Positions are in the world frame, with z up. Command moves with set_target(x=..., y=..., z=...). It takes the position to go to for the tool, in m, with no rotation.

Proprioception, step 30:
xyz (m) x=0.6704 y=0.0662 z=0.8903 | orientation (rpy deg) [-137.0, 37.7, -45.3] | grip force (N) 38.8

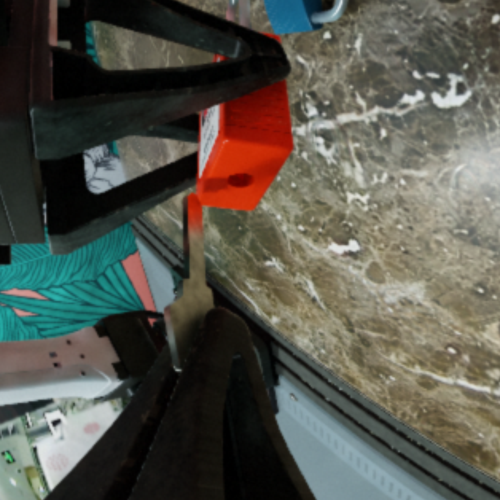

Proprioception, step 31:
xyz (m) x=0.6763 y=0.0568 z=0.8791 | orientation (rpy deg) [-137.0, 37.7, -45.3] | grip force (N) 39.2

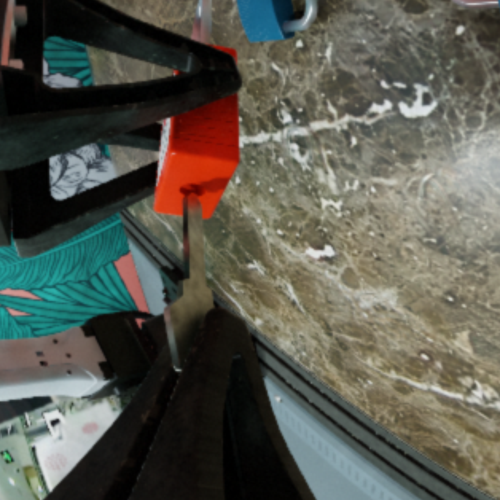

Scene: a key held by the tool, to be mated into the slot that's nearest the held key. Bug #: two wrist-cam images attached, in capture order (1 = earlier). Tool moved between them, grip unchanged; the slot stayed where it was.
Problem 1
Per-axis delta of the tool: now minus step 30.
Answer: x=0.0059 y=-0.0094 z=-0.0112

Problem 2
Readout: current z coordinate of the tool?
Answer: 0.8791 m
